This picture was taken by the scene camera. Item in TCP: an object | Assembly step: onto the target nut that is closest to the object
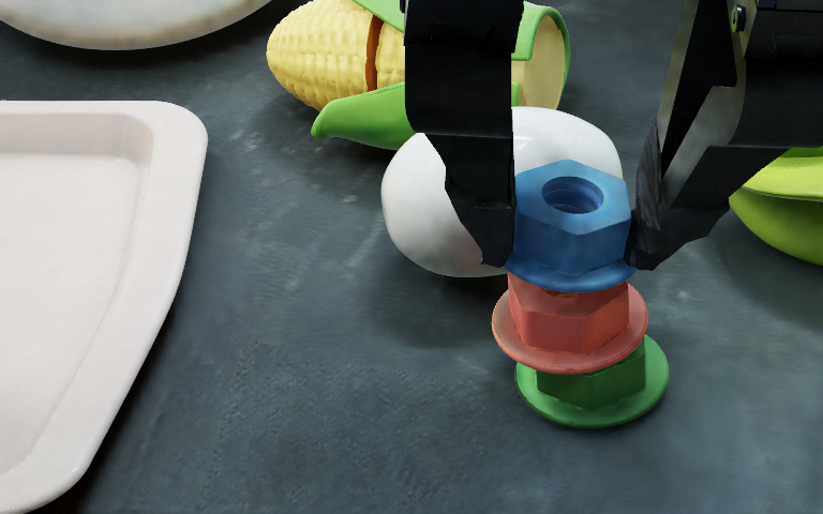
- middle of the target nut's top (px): [567, 277]
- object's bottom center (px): [565, 243]
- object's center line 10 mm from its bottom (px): [571, 206]
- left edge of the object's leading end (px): [485, 237]
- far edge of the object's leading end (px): [562, 195]
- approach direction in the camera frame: [0.09, 0.77, 0.63]
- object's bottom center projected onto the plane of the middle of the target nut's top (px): [566, 273]
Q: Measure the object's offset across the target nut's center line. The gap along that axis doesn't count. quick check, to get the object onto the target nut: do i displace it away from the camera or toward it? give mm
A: toward the camera, 1.6 mm
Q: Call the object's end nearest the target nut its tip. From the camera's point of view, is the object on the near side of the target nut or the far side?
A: The far side.
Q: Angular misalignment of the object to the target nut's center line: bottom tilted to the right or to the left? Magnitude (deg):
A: 10 deg left
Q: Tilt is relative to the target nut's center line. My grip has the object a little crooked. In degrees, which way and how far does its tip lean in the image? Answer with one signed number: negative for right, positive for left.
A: 10°
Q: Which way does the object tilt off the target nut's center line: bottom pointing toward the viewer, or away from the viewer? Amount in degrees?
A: 1 deg toward
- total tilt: 10 deg
